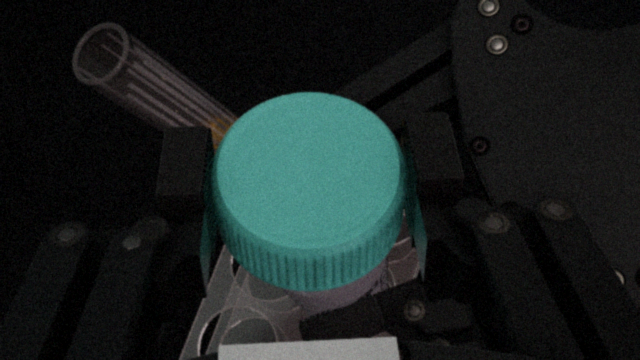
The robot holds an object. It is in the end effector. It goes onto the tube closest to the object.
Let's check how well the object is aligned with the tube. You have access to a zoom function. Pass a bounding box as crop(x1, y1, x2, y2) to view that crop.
crop(130, 90, 390, 350)
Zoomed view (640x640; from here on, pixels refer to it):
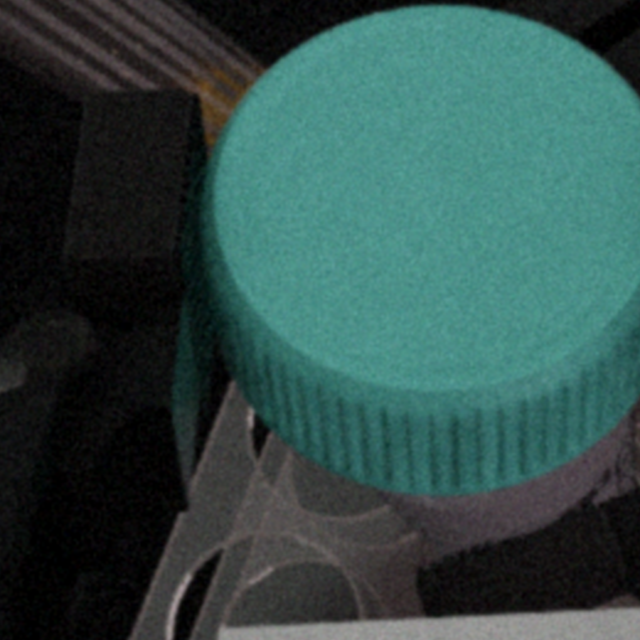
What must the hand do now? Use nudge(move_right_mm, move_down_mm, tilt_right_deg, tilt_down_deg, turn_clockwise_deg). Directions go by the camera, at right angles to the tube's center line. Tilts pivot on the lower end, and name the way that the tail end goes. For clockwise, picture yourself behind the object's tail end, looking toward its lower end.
nudge(-0.3, 0.1, -5, 13, 0)
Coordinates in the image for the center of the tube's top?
(462, 342)
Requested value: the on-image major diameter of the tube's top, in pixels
334
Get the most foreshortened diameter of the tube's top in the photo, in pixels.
321
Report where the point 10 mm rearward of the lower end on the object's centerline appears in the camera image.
(440, 215)
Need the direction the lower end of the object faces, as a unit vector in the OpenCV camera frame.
[0.01, 0.51, 0.86]
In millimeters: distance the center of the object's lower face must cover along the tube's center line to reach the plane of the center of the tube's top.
Unclear from nearly end-on: roughly 9 to 26 mm. A look from the side would settle it.
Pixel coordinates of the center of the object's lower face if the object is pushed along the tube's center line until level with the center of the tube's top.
(465, 341)
